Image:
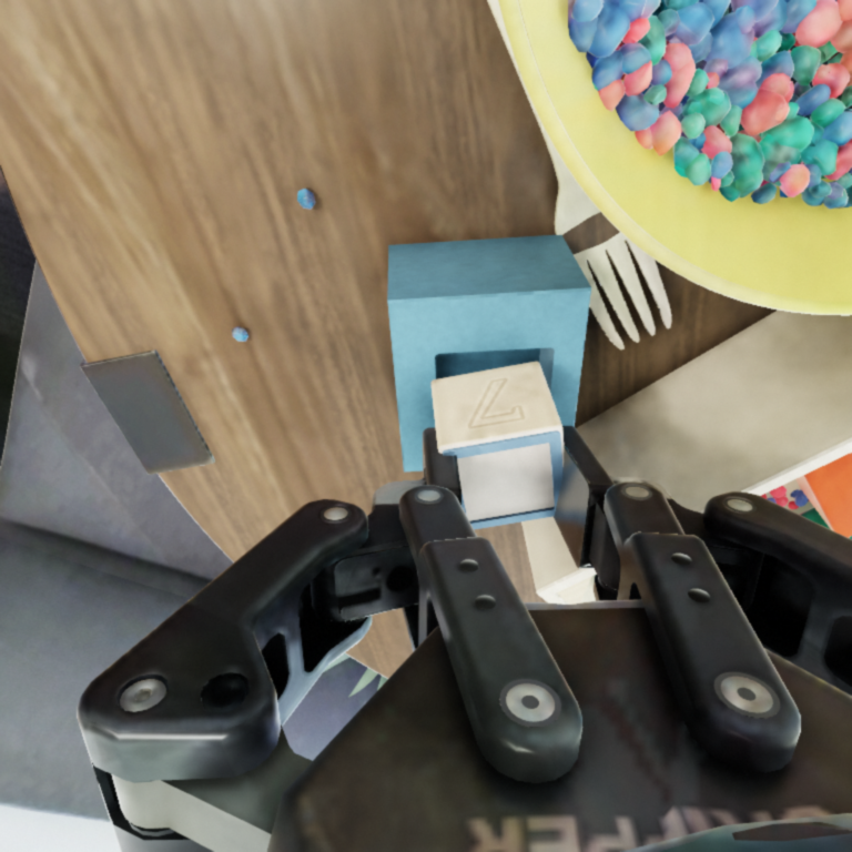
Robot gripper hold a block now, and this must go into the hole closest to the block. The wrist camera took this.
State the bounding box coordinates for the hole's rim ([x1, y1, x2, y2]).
[434, 346, 554, 446]

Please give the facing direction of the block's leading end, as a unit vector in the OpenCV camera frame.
[-0.06, -0.62, 0.78]

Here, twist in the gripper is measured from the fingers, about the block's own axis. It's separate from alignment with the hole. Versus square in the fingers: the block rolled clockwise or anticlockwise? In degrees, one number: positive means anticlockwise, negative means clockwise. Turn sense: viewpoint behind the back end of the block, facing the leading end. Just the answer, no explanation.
12

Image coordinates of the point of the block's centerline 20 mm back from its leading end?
x=501, y=457

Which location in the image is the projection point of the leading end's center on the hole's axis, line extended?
x=496, y=412

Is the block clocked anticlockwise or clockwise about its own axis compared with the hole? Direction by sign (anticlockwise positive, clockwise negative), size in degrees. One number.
8

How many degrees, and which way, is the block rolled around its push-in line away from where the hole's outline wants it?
8° counterclockwise.

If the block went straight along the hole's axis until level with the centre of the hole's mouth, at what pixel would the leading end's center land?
x=488, y=398

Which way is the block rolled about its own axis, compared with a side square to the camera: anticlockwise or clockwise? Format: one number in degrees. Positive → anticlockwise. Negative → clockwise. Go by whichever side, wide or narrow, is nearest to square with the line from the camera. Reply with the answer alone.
-4

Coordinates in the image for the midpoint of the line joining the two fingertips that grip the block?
x=496, y=455

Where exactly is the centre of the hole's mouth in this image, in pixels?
x=493, y=399

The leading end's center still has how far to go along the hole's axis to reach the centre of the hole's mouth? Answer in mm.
7 mm

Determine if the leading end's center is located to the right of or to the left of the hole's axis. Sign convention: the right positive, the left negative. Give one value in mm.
-2

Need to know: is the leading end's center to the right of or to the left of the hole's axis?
left

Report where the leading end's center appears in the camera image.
x=490, y=412

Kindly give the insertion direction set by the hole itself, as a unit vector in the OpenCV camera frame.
[-0.04, -0.61, 0.79]

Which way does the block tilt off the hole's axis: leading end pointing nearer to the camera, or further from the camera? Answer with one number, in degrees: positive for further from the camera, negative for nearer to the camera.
-1
